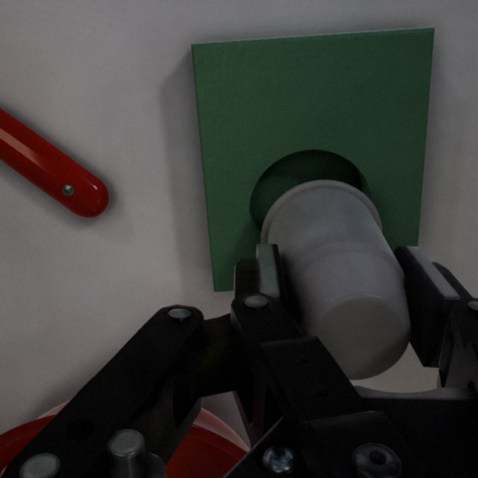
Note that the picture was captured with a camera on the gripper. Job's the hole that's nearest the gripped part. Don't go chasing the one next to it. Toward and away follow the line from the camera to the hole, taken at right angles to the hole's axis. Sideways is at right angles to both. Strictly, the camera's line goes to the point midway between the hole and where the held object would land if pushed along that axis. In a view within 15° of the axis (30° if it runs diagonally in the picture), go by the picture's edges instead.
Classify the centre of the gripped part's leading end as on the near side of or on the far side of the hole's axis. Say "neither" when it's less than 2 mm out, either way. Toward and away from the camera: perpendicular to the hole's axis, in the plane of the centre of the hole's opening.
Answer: Far side

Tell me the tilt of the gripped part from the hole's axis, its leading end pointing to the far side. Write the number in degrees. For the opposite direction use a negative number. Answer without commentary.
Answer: 0
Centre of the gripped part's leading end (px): [320, 235]
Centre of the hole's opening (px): [310, 210]
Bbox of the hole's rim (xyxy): [249, 149, 371, 265]
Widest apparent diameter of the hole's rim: 124 px
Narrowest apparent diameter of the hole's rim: 114 px
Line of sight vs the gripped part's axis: 24 deg
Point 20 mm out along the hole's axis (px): [317, 228]
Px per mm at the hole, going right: 2.5
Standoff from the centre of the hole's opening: 10.6 mm
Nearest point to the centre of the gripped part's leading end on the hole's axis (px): [314, 219]
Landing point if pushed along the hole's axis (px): [316, 226]
